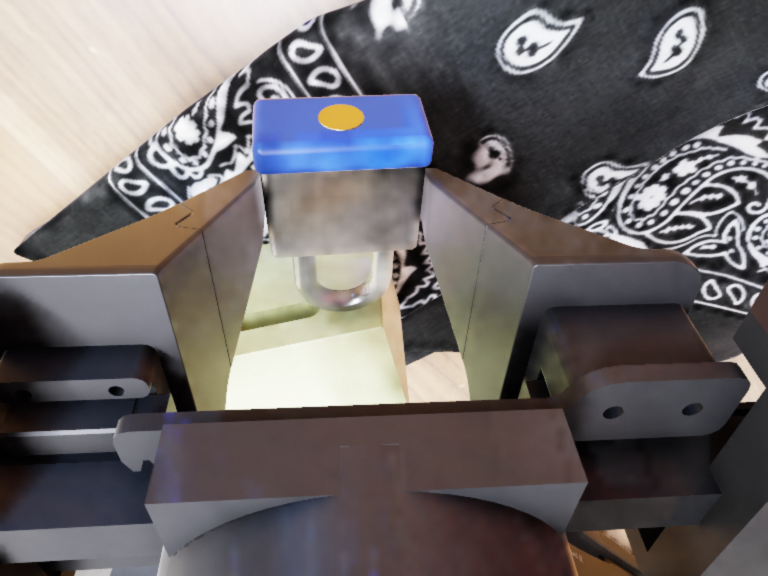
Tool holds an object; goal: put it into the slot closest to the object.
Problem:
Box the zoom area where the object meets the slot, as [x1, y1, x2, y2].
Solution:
[120, 30, 560, 470]
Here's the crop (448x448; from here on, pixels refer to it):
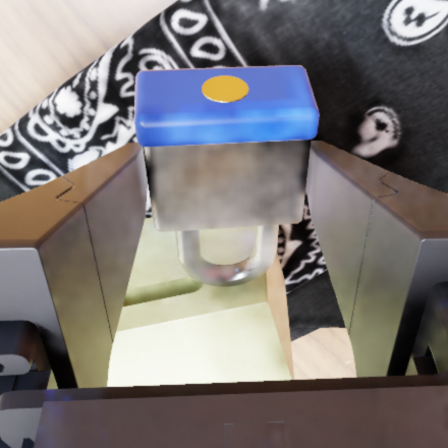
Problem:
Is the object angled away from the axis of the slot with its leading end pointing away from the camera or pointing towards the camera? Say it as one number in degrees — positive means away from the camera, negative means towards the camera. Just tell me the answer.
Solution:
+15
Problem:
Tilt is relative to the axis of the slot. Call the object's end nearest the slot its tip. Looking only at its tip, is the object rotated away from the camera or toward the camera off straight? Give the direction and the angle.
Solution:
Away from the camera, 15°
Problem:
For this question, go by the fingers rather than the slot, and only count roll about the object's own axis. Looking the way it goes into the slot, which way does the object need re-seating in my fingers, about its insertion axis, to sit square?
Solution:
Clockwise
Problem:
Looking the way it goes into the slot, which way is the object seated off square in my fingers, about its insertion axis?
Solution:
Counterclockwise
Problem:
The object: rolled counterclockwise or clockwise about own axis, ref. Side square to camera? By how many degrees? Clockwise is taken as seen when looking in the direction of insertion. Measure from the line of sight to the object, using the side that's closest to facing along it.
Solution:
counterclockwise, 4 degrees
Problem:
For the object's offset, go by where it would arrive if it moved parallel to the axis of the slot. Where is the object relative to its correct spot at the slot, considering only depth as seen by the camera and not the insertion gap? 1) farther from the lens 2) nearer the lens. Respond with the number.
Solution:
2
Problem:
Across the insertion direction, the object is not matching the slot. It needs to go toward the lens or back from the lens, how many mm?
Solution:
Back from the lens, 13 mm.
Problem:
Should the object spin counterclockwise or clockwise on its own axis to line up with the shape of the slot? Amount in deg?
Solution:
clockwise, 4 degrees
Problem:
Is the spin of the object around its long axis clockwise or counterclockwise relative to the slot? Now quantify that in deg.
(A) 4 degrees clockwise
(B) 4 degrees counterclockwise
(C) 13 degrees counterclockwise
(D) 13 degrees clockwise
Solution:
B
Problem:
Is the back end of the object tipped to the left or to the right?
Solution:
right
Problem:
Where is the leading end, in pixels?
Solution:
(228, 283)
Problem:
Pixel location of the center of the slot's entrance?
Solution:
(158, 291)
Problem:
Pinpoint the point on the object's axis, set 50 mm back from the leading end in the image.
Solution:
(226, 158)
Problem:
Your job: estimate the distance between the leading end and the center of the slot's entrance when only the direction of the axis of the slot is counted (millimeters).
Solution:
2 mm
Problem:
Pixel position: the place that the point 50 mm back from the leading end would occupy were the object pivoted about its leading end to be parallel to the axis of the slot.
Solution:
(179, 144)
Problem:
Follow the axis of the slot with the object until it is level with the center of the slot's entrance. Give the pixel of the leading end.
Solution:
(229, 288)
